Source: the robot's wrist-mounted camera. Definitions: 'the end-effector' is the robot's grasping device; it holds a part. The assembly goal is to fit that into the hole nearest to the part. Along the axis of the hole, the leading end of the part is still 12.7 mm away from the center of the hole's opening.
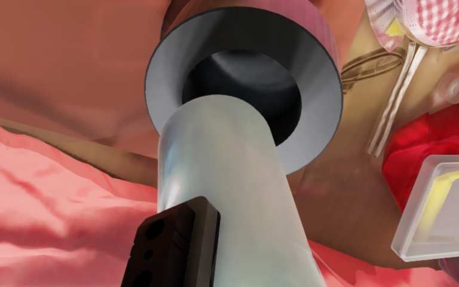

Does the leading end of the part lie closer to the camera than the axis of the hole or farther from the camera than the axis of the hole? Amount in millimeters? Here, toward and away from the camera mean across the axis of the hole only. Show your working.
Leading end at (214, 142), hole at (240, 105)
Gap along the axis ≈ 12.7 mm
Pushed straight in, it lands at (219, 127)
Its miss has a component of 26.6 px farther from the camera
Scale that way ≈ 1.71 px/mm
Offset = 26.6 / 1.71 = 15.6 mm
So: farther, 15.6 mm
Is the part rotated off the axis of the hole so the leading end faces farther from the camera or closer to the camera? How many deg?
farther, 7 degrees
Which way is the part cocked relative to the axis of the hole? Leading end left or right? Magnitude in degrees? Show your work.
Leading end at (214, 142)
50 mm back along its center line: (225, 210)
If it were straight, that would be at (193, 215)
The difference has a component of 29.8 px right
At about 2.58 px/mm, that's 29.8 / 2.58 = 11.6 mm
Its tail end leans asin(11.6 / 50) = 13° that way, so its leading end points left
So: left, 13 degrees
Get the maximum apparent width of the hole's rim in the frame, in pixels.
121 px
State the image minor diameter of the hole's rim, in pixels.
103 px
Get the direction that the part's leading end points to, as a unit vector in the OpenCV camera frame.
[-0.11, -0.53, 0.84]
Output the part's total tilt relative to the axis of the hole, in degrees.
15 degrees
